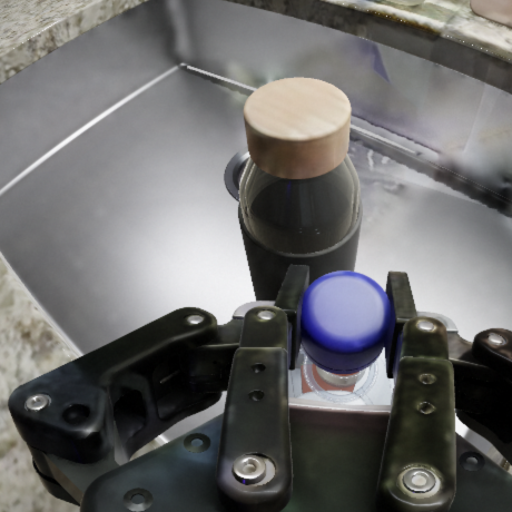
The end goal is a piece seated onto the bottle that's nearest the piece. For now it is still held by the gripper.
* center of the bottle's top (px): (343, 350)
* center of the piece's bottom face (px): (343, 334)
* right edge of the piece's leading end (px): (385, 340)
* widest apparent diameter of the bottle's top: 63 px
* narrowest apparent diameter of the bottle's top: 57 px
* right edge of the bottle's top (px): (375, 355)
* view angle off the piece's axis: 23.4 degrees
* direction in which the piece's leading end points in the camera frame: [0.05, 0.63, 0.77]
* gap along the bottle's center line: 17 mm
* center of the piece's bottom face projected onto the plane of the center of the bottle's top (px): (340, 351)
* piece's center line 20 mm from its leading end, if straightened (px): (346, 308)

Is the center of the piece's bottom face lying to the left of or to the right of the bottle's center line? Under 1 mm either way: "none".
left
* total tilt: 1.7 degrees
